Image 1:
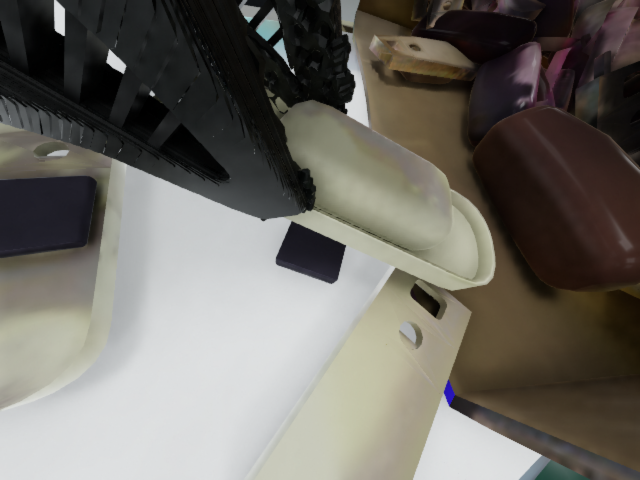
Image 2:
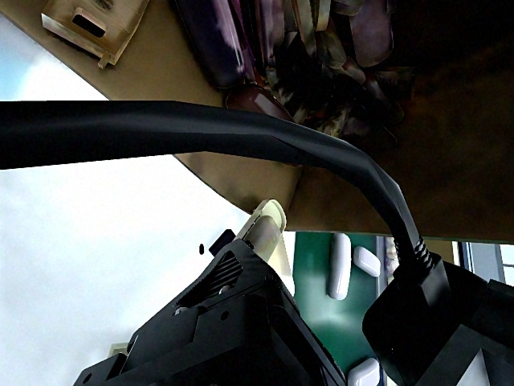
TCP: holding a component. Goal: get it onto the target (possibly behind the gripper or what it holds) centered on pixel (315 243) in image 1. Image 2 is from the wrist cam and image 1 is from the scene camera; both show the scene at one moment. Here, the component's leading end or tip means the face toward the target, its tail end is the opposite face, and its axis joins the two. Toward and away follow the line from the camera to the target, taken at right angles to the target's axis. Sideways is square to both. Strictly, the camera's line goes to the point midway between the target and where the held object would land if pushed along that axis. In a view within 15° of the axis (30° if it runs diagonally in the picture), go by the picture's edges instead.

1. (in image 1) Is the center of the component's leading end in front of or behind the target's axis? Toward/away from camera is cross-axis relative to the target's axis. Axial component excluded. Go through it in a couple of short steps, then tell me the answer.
Image 1: leading end at (332, 187), target at (315, 243)
Image 2: leading end at (247, 251), target at (229, 249)
Let g be the gap along the axis, d the offset away from image 1's camera, and s the offset to the right in image 1
s ≈ -2.8 mm
In image 1 it looks 17.4 mm out along the axis: 0.46 g + 0.89 d + 0.03 s = 17.4
In image 2 it looks 13.8 mm out along the axis: 0.6 g - 0.61 d + 0.52 s = 13.8
Solving: g = 29.8 mm, d = 4.3 mm
Final answer: behind
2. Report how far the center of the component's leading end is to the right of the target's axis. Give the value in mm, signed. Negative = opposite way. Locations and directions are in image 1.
-2.8
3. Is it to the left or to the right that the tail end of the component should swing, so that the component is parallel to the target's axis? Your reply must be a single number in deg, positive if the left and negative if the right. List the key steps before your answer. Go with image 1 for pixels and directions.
Leading end at (332, 187)
10 mm back along its center line: (346, 164)
If it were straight, that would be at (342, 162)
The difference has a component of 4.2 px to the right
At about 3.85 px/mm, that's 4.2 / 3.85 = 1.1 mm
Its tail end leans asin(1.1 / 10) = 6° that way, so its leading end points to the left
Final answer: 6
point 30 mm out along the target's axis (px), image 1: (336, 201)
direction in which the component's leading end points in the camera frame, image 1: [-0.32, 0.39, 0.86]
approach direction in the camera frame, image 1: [-0.22, 0.42, 0.88]
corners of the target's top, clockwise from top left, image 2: (231, 228), (245, 247), (228, 270), (211, 250)
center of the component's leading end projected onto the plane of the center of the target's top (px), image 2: (225, 247)
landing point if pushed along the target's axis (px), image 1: (313, 232)
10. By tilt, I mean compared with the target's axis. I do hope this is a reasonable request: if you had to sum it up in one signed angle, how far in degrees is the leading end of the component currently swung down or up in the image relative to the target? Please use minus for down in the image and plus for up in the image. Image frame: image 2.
-5°
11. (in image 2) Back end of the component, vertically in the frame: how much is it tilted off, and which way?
5°, up
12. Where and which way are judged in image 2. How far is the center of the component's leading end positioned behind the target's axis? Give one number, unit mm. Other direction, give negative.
-5.1
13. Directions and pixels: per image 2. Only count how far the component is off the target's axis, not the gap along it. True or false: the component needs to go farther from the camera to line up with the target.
True
